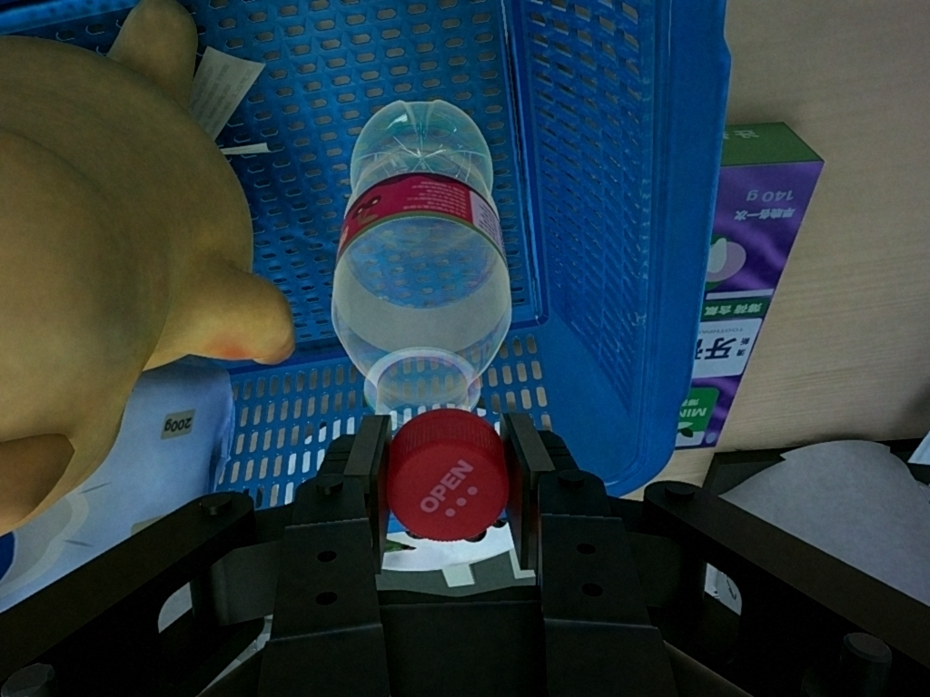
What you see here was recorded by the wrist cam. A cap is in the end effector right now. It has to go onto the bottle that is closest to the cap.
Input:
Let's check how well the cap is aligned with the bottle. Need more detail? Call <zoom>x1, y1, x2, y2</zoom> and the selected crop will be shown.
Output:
<zoom>330, 290, 620, 580</zoom>
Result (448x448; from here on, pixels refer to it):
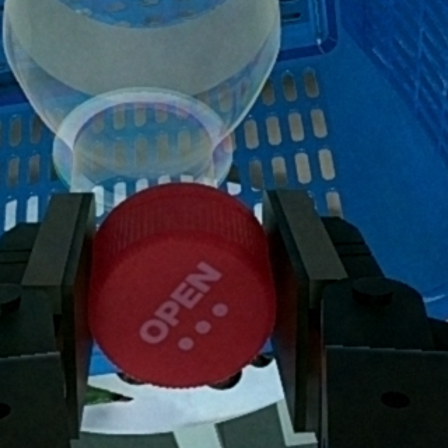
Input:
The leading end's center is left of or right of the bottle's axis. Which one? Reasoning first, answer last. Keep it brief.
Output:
Leading end at (180, 260), bottle at (143, 158)
Gap along the axis ≈ 22.7 mm
Pushed straight on, it lands at (176, 157)
Its miss has a component of 33.6 px right
Scale that way ≈ 5.61 px/mm
Offset = 33.6 / 5.61 = 6.0 mm
Answer: Right
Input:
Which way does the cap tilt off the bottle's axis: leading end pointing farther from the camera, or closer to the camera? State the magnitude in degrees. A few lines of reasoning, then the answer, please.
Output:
If it were straight, the cap would be seen about 53° from end-on
It's seen about 33° from end-on
Its back end leans 53 - 33 = 20° closer to the camera, so its leading end points farther from the camera
Answer: 20° farther
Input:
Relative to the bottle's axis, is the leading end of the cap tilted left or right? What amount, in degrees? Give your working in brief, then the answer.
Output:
Leading end at (180, 260)
10 mm back along its center line: (182, 297)
If it were straight, that would be at (182, 313)
The difference has a component of 0.4 px left
At about 6.56 px/mm, that's 0.4 / 6.56 = 0.1 mm
Its back end leans asin(0.1 / 10) = 1° that way, so its leading end points right
Answer: 1° right
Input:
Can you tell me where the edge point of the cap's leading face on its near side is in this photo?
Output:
(179, 181)
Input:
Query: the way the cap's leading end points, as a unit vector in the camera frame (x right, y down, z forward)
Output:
[-0.05, -0.39, 0.92]
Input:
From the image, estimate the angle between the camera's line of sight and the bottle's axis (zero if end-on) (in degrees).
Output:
47
